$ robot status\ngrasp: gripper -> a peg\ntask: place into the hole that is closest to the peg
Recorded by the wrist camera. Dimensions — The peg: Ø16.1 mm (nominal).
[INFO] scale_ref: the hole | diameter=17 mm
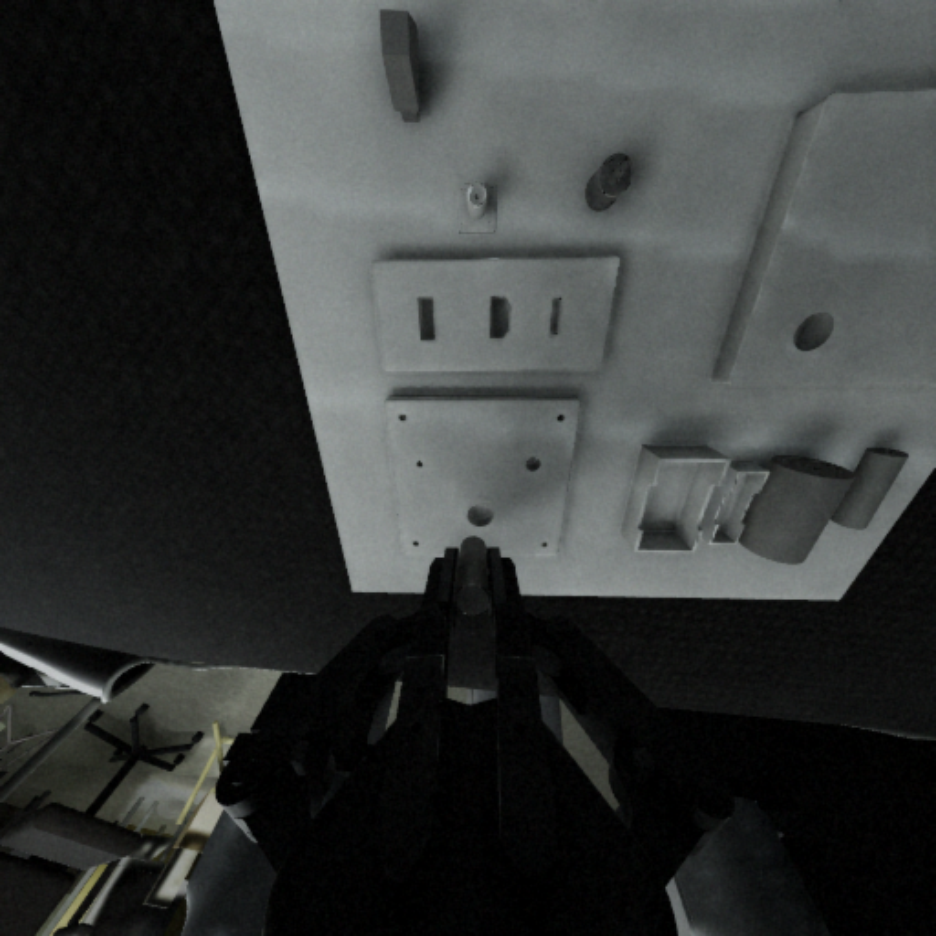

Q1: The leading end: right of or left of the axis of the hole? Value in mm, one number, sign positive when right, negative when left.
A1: -4.5
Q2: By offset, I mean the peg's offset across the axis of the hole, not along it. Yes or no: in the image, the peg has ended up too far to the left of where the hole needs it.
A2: Yes
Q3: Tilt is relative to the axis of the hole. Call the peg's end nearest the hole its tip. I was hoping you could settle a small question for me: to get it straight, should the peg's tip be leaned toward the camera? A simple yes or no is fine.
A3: Yes
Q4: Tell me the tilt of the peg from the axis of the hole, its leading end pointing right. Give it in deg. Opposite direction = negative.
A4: 0
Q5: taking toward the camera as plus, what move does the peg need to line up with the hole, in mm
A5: +9.5 mm
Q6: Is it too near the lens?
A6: No
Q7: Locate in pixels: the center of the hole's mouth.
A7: [480, 515]
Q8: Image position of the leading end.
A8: [473, 547]
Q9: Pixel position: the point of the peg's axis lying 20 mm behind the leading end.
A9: [472, 565]
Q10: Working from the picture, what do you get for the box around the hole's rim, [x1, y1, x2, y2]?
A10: [467, 504, 493, 526]
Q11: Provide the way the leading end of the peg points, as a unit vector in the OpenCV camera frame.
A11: [0.03, -0.22, 0.98]
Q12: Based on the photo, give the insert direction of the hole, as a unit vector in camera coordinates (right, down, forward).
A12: [0.03, -0.42, 0.91]
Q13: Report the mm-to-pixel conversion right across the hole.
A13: 1.5
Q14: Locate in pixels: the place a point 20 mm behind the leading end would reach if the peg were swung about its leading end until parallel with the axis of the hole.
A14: [472, 571]
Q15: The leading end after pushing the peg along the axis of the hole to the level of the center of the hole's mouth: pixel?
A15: [473, 527]
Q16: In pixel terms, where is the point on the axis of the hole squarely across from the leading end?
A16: [480, 535]
